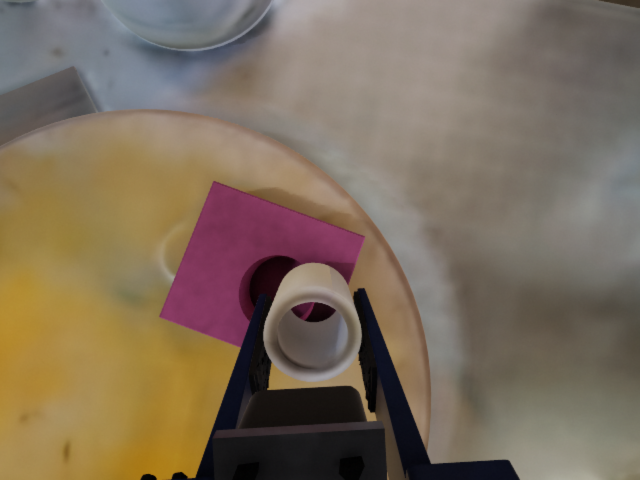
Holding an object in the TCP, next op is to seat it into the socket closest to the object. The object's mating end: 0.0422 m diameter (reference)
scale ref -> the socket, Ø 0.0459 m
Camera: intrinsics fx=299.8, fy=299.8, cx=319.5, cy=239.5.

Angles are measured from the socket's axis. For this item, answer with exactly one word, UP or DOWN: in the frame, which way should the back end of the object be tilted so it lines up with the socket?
UP
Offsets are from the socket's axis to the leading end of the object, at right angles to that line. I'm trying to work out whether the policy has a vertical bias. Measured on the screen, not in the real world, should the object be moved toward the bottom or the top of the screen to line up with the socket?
Top
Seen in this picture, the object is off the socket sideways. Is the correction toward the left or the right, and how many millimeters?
Toward the left, 22 mm
